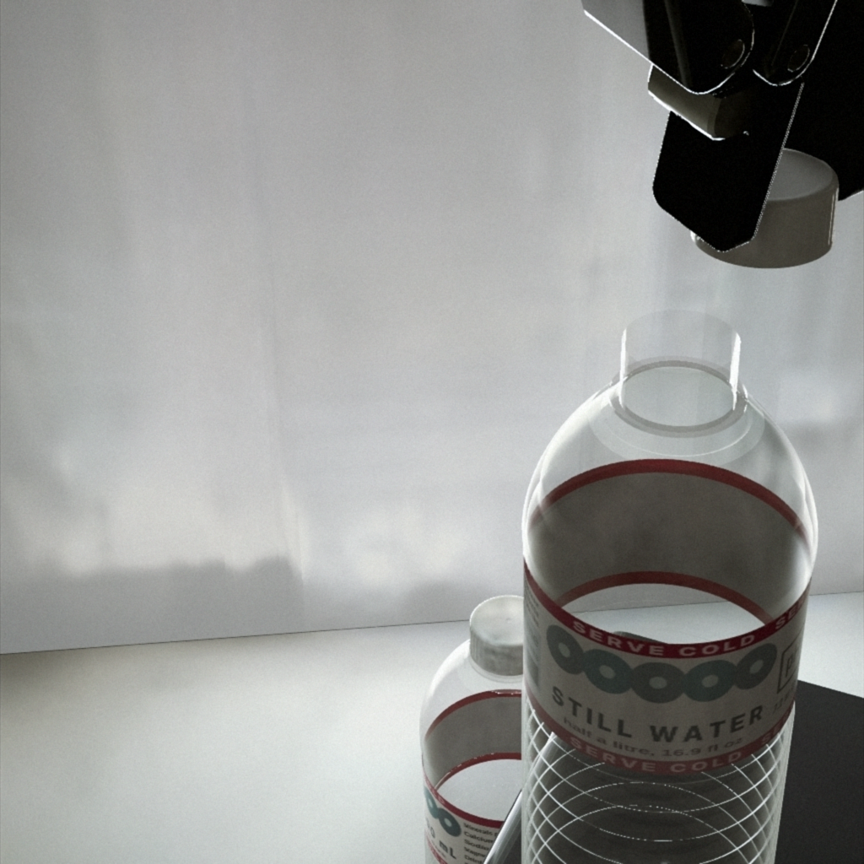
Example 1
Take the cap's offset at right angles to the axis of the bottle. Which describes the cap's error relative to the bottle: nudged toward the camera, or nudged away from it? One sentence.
It's nudged away from the camera.

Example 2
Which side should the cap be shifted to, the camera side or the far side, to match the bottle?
The camera side, 3 mm.

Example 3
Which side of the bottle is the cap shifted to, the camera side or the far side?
The far side, 3 mm.

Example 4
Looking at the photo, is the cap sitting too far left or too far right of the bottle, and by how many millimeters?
Too far right, 14 mm

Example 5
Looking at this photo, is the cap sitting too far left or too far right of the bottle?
It's sitting too far right.

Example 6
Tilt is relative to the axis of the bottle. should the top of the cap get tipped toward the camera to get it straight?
yes

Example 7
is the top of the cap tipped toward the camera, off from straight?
no

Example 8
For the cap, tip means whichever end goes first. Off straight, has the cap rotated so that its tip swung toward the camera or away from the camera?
Toward the camera
